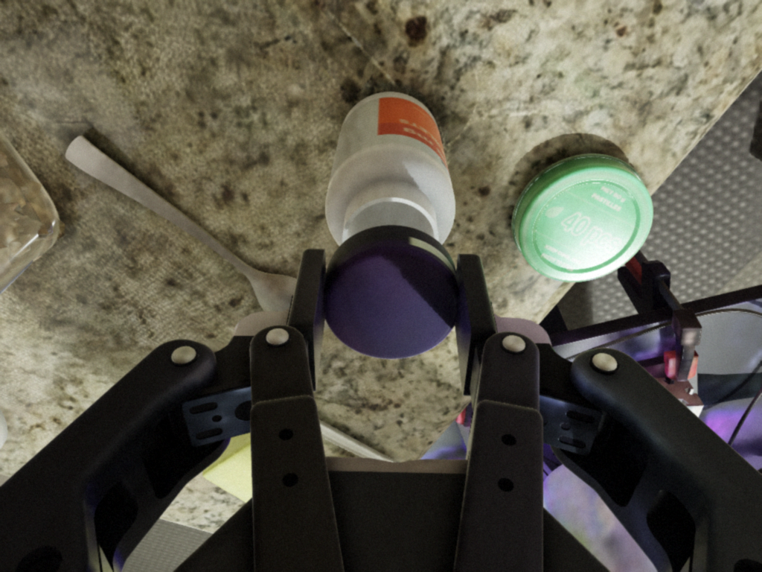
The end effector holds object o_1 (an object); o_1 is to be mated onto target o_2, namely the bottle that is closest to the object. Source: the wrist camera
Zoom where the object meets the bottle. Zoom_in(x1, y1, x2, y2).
zoom_in(310, 110, 560, 360)
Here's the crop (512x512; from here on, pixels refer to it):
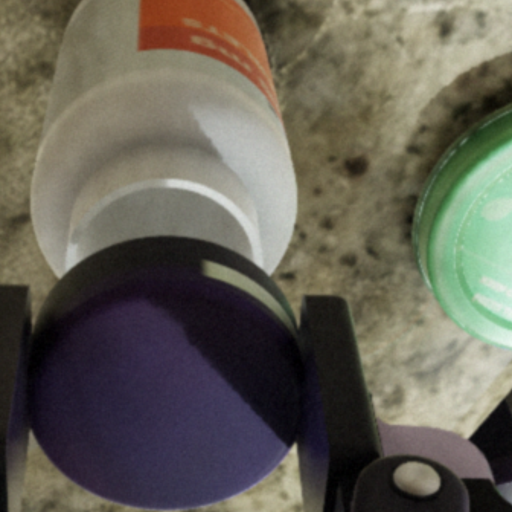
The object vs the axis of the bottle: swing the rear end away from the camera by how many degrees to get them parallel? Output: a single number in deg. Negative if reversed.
0
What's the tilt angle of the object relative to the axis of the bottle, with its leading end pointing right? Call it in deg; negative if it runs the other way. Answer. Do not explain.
0
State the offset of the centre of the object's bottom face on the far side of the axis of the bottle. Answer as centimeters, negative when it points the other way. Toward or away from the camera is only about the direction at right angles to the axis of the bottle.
-0.2
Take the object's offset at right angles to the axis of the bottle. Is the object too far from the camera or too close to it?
Too close to the camera, by 2 mm.
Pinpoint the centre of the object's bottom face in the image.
(165, 352)
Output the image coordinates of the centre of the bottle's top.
(164, 269)
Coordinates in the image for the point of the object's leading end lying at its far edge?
(166, 455)
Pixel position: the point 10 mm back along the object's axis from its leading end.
(165, 391)
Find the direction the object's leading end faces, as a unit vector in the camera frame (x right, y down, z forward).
[0.01, -0.57, 0.82]
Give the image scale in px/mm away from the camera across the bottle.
5.1
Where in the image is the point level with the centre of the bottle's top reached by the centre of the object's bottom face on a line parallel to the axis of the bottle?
(164, 259)
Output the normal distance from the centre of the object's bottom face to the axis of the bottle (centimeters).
0.2 cm
